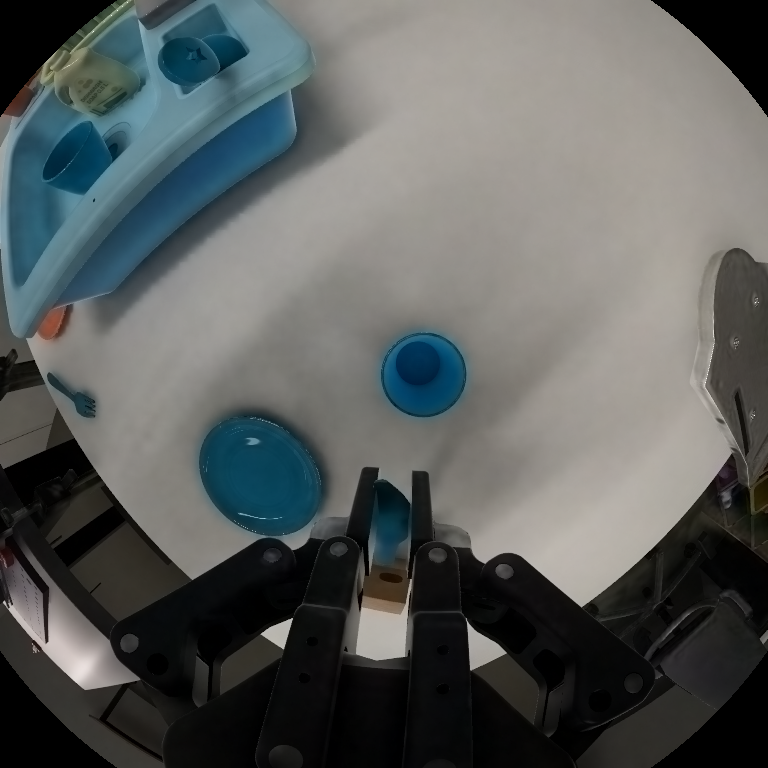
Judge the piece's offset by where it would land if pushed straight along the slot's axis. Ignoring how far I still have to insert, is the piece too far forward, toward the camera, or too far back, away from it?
It's too far back.

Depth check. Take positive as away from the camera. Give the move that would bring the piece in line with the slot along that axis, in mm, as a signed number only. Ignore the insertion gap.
-8.7

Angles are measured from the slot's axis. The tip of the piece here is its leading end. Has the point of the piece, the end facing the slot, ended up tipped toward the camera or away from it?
Away from it

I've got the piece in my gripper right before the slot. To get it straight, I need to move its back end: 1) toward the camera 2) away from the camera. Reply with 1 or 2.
2

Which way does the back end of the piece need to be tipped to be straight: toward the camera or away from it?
The back end needs to be tipped away from the camera.

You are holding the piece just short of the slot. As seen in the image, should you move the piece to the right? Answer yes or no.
Yes
